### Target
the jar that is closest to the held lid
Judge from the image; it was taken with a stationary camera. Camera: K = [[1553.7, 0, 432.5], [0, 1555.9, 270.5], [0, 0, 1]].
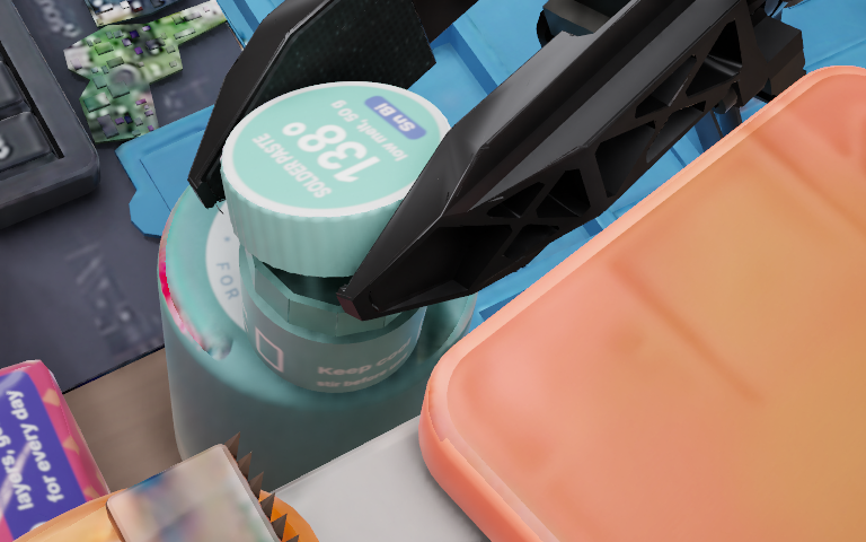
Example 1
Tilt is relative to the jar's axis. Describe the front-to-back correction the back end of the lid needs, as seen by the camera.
Leaning toward the camera
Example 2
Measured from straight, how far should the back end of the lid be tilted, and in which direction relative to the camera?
20°, toward the camera
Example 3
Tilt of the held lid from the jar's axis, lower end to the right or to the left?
Right
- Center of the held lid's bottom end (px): (344, 204)
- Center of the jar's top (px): (340, 229)
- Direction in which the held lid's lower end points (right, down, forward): [0.07, 0.76, 0.65]
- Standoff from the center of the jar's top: 8.5 mm
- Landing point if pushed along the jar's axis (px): (342, 230)
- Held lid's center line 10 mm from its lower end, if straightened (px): (347, 171)
